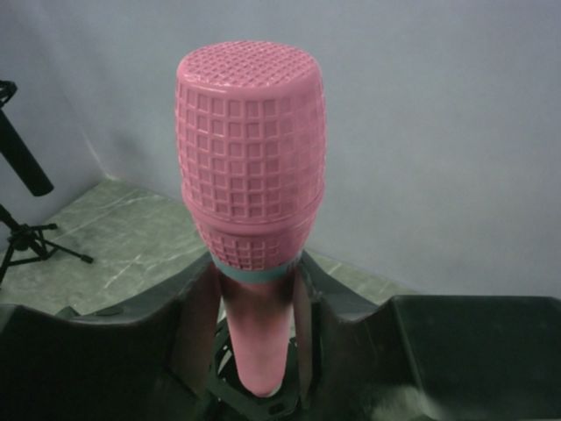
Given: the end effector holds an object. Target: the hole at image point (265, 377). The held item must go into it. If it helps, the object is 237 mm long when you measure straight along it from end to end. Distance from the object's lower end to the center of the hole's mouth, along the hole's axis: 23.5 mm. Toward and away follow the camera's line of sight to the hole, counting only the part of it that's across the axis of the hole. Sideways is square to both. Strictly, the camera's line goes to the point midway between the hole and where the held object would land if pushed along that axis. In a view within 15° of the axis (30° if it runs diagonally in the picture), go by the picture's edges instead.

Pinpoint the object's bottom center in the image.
(262, 385)
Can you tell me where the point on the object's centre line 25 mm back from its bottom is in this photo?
(261, 374)
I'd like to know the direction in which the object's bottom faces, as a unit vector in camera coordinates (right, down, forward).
[-0.03, 0.72, 0.69]
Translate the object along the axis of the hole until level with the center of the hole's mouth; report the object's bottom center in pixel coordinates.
(266, 395)
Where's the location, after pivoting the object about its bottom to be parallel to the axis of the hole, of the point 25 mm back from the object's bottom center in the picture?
(257, 374)
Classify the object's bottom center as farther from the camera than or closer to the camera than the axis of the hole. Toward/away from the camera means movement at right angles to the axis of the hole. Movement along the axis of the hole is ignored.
closer
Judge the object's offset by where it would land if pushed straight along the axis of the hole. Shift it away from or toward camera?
Away
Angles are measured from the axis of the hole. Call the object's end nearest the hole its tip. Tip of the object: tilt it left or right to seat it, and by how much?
Right by 7°
